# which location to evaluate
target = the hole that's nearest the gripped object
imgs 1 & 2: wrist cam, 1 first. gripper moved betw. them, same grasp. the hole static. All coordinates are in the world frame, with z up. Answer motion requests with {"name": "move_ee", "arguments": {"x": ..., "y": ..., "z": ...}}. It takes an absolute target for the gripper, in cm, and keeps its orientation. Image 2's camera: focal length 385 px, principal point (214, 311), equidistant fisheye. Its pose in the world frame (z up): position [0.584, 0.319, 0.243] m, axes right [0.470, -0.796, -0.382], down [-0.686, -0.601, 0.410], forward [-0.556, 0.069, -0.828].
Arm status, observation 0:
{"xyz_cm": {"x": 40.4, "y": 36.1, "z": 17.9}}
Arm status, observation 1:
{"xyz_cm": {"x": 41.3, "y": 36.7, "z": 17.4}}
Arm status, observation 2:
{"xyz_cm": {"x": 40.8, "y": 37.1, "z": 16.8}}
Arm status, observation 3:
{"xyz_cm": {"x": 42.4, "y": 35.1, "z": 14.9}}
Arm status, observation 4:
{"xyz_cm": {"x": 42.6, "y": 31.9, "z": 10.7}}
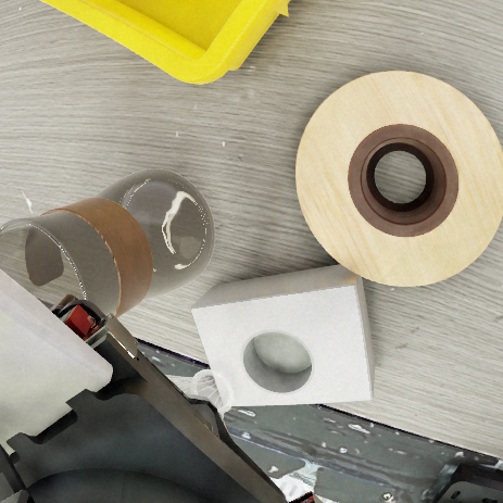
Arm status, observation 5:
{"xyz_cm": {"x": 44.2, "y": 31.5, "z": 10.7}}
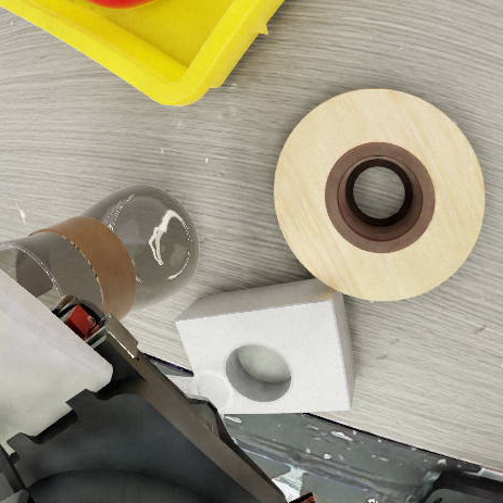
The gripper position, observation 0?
{"x": 40.4, "y": 36.1, "z": 17.9}

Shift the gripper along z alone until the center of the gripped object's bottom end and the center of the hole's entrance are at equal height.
{"name": "move_ee", "arguments": {"x": 44.2, "y": 31.5, "z": 9.9}}

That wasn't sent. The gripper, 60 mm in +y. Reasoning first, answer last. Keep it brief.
Now at {"x": 44.2, "y": 31.5, "z": 10.7}
Move by {"x": 0.0, "y": 6.0, "z": 0.0}
x: 44.2 + 0.0 = 44.2
y: 31.5 + 6.0 = 37.5
z: 10.7 + 0.0 = 10.7
Answer: {"name": "move_ee", "arguments": {"x": 44.2, "y": 37.5, "z": 10.7}}
